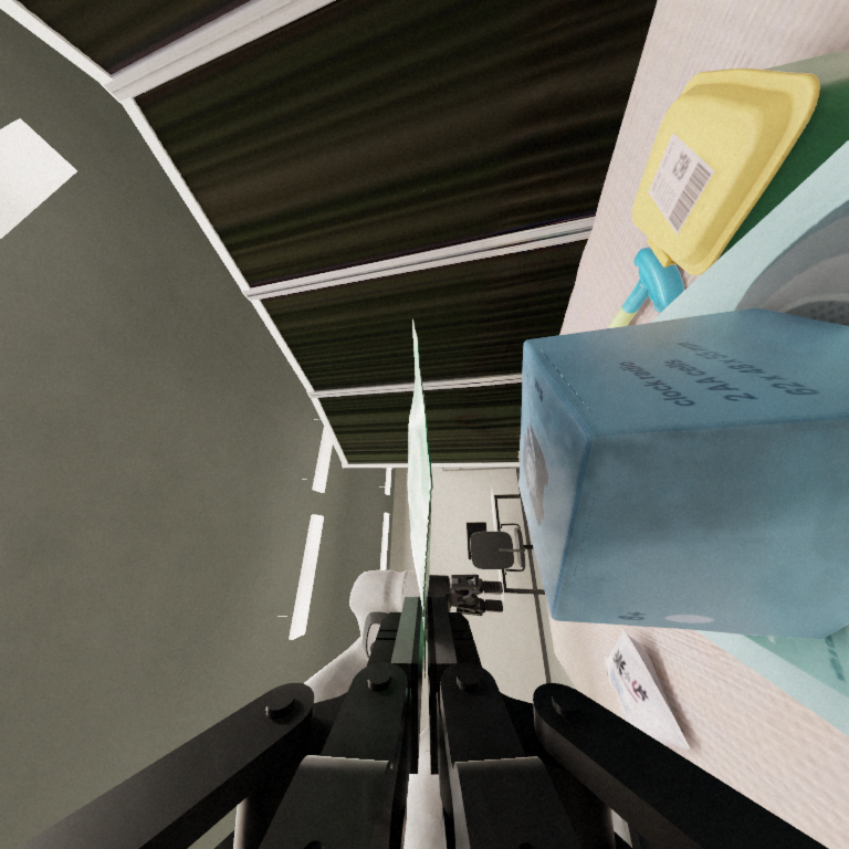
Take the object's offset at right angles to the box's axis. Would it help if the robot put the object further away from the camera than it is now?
Yes
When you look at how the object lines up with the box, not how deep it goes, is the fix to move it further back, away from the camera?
Yes
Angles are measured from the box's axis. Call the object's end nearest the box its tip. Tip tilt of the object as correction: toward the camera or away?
As correction, the tip should be tilted 14° toward the camera.
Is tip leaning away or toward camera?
away
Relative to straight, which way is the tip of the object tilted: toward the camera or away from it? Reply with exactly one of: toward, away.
away
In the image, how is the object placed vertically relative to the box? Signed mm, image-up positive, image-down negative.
-3.4 mm
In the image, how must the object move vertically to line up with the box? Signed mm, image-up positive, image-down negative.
+3.4 mm
